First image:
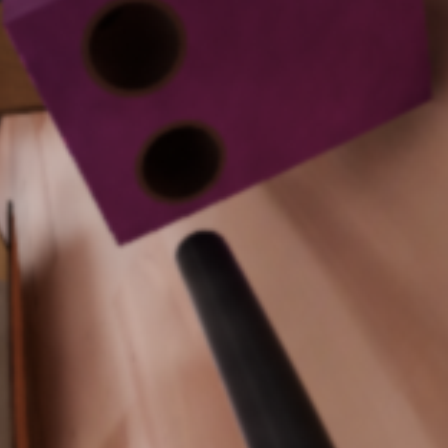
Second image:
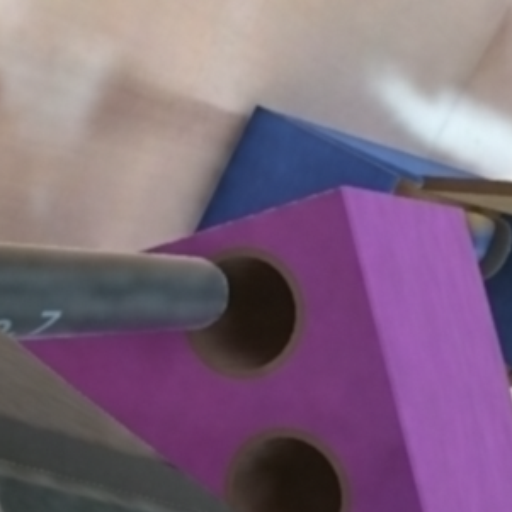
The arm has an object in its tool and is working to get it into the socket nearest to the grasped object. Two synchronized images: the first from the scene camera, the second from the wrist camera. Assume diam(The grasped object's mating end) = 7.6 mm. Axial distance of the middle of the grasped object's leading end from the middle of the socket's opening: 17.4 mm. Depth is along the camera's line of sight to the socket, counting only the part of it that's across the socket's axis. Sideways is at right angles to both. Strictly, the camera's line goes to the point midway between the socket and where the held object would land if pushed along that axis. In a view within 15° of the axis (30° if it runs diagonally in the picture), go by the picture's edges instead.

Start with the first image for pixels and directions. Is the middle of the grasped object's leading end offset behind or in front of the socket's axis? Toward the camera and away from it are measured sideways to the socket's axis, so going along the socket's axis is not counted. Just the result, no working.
behind
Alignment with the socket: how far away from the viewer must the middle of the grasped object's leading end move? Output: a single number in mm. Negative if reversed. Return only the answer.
-0.7
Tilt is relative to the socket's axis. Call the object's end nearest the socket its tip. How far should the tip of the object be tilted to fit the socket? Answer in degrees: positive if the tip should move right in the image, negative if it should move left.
-2°
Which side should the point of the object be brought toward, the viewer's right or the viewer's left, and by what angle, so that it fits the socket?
The viewer's left, 2°
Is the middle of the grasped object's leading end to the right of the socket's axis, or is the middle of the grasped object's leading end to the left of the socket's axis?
left
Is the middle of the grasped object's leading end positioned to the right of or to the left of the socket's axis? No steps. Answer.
left
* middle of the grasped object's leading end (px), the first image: (196,244)
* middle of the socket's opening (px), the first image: (181,163)
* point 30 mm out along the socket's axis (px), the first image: (259,287)
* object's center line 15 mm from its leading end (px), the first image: (234,323)
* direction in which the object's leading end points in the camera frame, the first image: [-0.13, -0.53, 0.84]
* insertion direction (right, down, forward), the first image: [-0.16, -0.52, 0.84]
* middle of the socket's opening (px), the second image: (242,313)
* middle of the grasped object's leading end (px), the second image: (202,293)
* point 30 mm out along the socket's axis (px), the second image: (111,316)
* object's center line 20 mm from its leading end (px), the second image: (109,292)
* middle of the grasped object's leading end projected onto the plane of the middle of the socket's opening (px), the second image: (270,293)
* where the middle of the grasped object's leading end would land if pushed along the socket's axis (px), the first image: (161,179)
